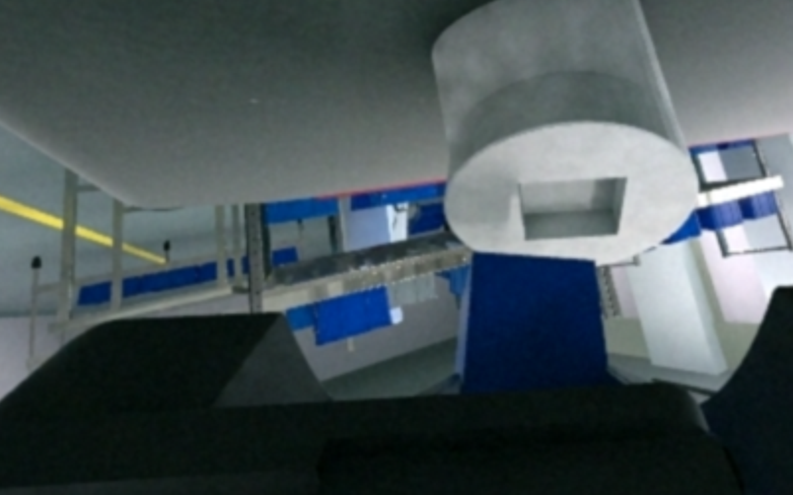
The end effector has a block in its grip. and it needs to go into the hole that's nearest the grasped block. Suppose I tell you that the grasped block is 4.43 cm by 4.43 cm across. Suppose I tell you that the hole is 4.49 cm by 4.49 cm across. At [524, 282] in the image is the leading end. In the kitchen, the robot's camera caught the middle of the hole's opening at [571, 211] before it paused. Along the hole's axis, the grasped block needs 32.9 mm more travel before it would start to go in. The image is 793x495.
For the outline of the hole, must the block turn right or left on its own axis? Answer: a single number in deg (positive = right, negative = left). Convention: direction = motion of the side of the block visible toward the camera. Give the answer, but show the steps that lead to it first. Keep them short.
Across its leading end, its midline runs from [466, 279] to [579, 286]
Matched to the hole, that would run from [466, 285] to [581, 279]
So it's rolled about 14° right
Answer: -14
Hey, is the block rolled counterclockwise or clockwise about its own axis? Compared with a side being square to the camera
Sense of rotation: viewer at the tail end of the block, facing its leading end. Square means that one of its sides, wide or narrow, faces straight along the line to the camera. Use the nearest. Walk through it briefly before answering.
Across its leading end, its midline runs from [466, 279] to [579, 286]
Square to the camera, that would run from [466, 284] to [581, 281]
So it's rolled about 11° clockwise
Answer: Clockwise
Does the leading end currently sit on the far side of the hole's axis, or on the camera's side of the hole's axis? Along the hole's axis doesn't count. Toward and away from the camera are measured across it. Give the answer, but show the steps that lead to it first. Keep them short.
Leading end at [524, 282], hole at [571, 211]
Gap along the axis ≈ 32.9 mm
Pushed straight in, it lands at [522, 210]
Its miss has a component of 3.9 px towards the camera
Scale that way ≈ 1.28 px/mm
Offset = 3.9 / 1.28 = 3.0 mm
Answer: Camera's side
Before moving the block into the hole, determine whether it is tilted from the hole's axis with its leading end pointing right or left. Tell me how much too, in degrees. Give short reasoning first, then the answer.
Leading end at [524, 282]
30 mm back along its center line: [524, 368]
If it were straight, that would be at [525, 368]
The difference has a component of 1.0 px left
At about 2.95 px/mm, that's 1.0 / 2.95 = 0.3 mm
Its tail end leans asin(0.3 / 30) = 1° that way, so its leading end points right
Answer: Right, 1°
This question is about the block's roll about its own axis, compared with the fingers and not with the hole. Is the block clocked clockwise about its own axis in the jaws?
Yes
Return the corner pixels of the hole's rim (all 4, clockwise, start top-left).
[517, 183], [627, 176], [617, 234], [524, 240]
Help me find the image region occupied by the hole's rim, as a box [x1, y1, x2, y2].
[517, 176, 627, 240]
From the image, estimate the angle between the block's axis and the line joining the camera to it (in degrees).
65°
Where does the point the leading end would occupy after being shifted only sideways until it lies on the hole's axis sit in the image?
[579, 282]
